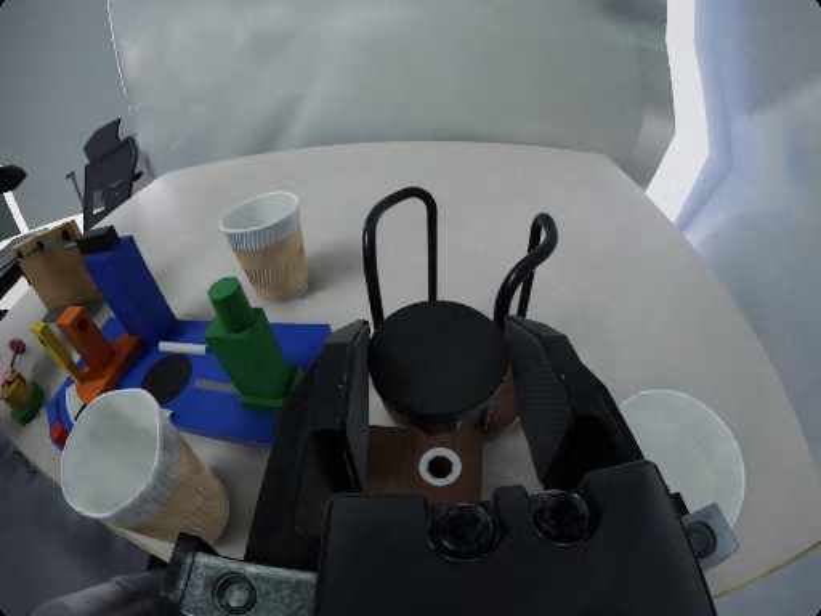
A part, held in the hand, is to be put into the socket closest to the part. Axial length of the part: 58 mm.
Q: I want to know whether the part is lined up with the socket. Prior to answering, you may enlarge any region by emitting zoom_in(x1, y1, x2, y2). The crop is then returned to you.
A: zoom_in(340, 350, 510, 520)
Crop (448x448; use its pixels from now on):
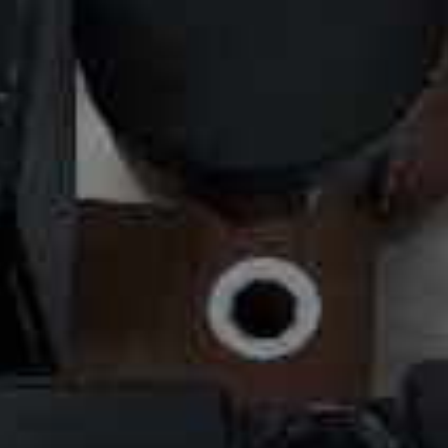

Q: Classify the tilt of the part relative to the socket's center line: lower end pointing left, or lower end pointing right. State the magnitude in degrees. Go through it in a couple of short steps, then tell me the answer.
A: Lower end at [251, 218]
50 mm back along its center line: [257, 43]
If it were straight, that would be at [250, 16]
The difference has a component of 6.7 px right
At about 8.74 px/mm, that's 6.7 / 8.74 = 0.8 mm
Its top leans asin(0.8 / 50) = 1° that way, so its lower end points left
Final answer: Left, 1°

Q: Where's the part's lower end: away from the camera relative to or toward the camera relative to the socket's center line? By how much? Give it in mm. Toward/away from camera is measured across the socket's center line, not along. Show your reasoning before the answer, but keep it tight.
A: Lower end at [251, 218], socket at [264, 307]
Gap along the axis ≈ 27.3 mm
Pushed straight in, it lands at [251, 285]
Its miss has a component of 21.5 px away from the camera
Scale that way ≈ 4.94 px/mm
Offset = 21.5 / 4.94 = 4.4 mm
Final answer: Away, 4.4 mm

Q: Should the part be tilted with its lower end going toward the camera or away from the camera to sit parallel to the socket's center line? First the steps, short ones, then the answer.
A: If it were straight, the part would be seen about 28° from end-on
It's seen about 23° from end-on
Its top leans 28 - 23 = 5° toward the camera, so its lower end points away from the camera
Final answer: Toward
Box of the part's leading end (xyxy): [225, 194, 277, 241]
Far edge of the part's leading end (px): [252, 194]
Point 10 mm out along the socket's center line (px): [265, 285]
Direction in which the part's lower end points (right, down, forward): [0.05, 0.69, 0.72]
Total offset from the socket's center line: 4.9 mm
